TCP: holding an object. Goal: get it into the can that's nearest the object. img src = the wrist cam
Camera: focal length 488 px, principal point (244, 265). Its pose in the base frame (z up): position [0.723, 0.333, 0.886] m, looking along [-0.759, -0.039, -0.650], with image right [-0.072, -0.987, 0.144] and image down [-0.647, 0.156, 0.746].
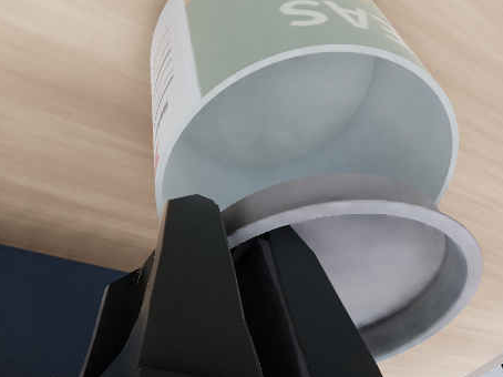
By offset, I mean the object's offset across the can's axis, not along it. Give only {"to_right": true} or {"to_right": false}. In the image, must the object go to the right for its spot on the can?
{"to_right": true}
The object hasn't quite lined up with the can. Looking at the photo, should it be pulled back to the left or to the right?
It should be pulled back to the right.
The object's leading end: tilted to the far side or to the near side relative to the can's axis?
Near side
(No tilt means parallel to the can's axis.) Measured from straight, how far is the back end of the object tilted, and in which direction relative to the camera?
3.1°, away from the camera
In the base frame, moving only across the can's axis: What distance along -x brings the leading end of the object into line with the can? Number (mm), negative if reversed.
-17
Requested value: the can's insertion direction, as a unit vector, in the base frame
[0.00, 0.00, -1.00]
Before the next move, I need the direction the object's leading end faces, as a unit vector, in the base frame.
[0.07, -0.04, -1.00]
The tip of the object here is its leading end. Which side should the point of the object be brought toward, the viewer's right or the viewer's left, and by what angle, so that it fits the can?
The viewer's left, 3.4°
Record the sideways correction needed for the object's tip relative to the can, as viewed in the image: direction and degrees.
Left, 3.4°
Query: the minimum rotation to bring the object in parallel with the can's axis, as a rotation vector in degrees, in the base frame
[3, 4, 0]
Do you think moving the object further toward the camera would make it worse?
No
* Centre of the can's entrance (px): (308, 194)
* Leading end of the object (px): (312, 272)
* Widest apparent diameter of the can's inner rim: 299 px
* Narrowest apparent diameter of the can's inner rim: 221 px
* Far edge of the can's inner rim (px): (333, 277)
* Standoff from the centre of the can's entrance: 7 mm
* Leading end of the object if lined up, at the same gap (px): (316, 218)
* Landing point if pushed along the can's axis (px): (305, 248)
